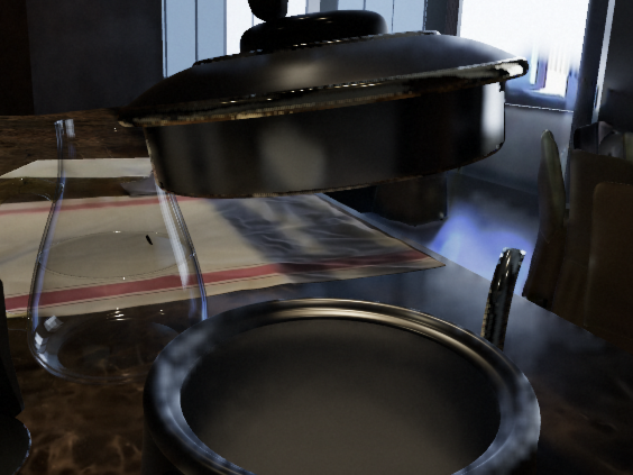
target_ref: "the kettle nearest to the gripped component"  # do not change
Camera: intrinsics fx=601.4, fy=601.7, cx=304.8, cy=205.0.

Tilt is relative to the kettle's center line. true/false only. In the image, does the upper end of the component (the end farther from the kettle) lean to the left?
true

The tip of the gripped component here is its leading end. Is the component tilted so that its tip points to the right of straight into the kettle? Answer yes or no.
yes

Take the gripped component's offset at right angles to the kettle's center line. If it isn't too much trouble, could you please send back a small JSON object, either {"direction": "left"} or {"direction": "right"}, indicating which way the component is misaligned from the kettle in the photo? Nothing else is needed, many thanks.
{"direction": "left"}

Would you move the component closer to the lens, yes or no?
No

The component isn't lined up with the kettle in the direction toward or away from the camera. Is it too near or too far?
Too near
